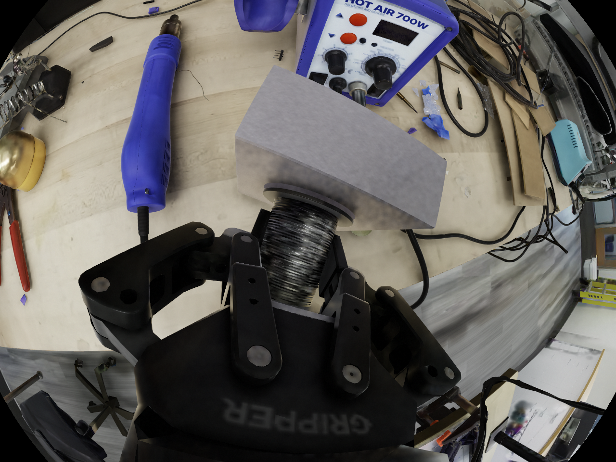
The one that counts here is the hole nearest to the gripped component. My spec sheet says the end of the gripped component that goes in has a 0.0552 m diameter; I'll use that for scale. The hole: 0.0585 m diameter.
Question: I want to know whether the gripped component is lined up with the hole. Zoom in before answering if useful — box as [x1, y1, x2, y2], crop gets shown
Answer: [210, 130, 390, 310]
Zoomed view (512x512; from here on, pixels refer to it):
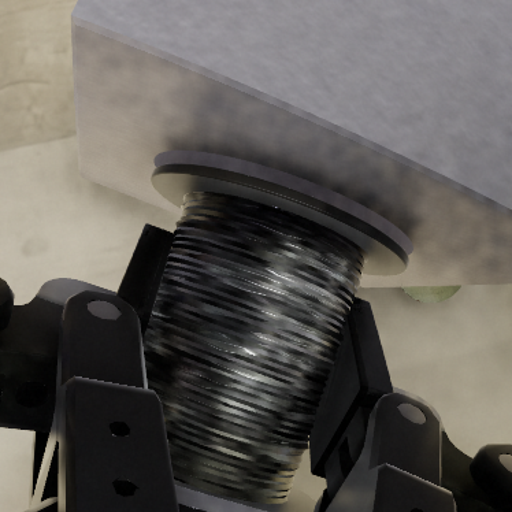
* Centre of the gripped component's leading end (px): [280, 219]
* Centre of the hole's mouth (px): [282, 209]
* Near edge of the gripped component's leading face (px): [291, 187]
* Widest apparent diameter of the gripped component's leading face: 271 px
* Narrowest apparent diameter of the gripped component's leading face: 56 px
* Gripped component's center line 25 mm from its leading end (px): [238, 335]
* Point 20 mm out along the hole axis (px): [250, 297]
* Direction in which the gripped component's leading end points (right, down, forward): [0.33, -0.94, 0.11]
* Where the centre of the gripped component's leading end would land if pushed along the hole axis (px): [285, 203]
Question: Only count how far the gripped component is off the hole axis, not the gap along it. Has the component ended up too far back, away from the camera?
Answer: No
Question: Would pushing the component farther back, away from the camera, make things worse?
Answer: No
